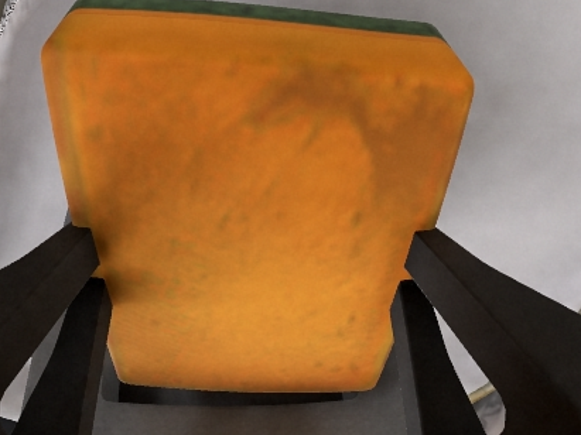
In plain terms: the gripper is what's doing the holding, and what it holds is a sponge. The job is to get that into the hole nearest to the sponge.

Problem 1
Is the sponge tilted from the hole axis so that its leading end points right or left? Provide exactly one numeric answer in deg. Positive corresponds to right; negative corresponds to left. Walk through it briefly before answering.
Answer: Leading end at (247, 362)
50 mm back along its center line: (255, 251)
If it were straight, that would be at (250, 270)
The difference has a component of 5.1 px right
At about 4.62 px/mm, that's 5.1 / 4.62 = 1.1 mm
Its back end leans asin(1.1 / 50) = 1° that way, so its leading end points left
=> -1
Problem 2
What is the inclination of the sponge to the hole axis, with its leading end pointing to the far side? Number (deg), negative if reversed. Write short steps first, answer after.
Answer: Leading end at (247, 362)
50 mm back along its center line: (255, 251)
If it were straight, that would be at (250, 270)
The difference has a component of 19.9 px to the far side
At about 3.73 px/mm, that's 19.9 / 3.73 = 5.3 mm
Its back end leans asin(5.3 / 50) = 6° that way, so its leading end points to the near side
=> -6
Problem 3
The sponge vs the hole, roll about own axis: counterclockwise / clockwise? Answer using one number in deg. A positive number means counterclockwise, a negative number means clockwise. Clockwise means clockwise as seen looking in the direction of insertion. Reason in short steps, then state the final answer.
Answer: Across its leading end, its midline runs from (127, 354) to (367, 361)
Matched to the hole, that would run from (126, 358) to (366, 357)
So it's rolled about 2° clockwise
=> -2
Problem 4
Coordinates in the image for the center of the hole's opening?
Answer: (228, 367)
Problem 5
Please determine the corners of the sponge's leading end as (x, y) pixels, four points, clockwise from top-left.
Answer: (132, 325), (362, 332), (371, 392), (121, 385)
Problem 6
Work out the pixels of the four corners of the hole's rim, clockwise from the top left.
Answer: (108, 327), (349, 325), (360, 399), (98, 401)
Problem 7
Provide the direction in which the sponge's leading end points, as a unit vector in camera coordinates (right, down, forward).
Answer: [-0.03, 0.86, 0.51]
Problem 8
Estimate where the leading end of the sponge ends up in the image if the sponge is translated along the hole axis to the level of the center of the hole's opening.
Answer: (247, 369)
